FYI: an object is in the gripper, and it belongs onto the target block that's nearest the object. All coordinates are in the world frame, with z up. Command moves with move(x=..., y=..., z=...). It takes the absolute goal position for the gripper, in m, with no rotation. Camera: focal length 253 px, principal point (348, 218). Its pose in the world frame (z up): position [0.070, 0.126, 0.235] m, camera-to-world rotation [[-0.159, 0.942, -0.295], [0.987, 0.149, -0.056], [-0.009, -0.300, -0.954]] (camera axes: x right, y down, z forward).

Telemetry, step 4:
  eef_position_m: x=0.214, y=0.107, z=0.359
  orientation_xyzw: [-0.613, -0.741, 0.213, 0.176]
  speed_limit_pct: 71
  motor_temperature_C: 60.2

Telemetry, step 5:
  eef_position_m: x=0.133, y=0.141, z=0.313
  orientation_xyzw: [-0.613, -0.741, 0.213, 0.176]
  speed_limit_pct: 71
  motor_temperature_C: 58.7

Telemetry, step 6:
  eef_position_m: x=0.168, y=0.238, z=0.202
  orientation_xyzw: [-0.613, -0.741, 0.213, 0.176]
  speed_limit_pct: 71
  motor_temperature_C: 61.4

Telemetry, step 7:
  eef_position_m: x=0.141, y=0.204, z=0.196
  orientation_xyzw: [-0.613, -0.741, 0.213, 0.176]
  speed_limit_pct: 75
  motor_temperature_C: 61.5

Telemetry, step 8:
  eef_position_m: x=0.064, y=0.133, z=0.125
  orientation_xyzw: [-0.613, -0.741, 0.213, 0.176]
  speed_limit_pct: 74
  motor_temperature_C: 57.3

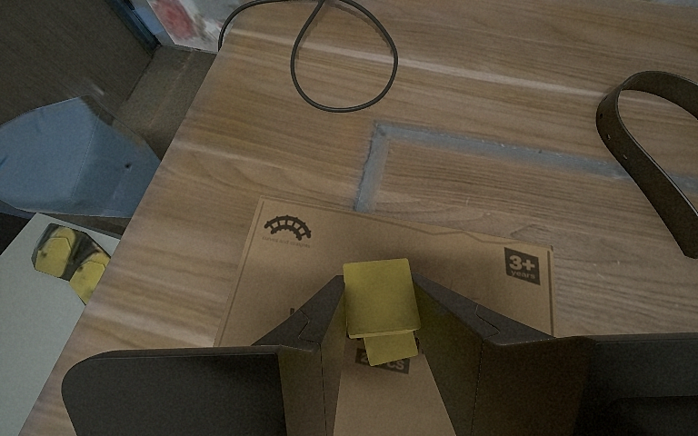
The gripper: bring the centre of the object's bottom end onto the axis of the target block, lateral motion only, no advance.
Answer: move(x=0.077, y=0.144, z=0.125)
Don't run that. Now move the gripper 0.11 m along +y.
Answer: move(x=0.064, y=0.243, z=0.125)
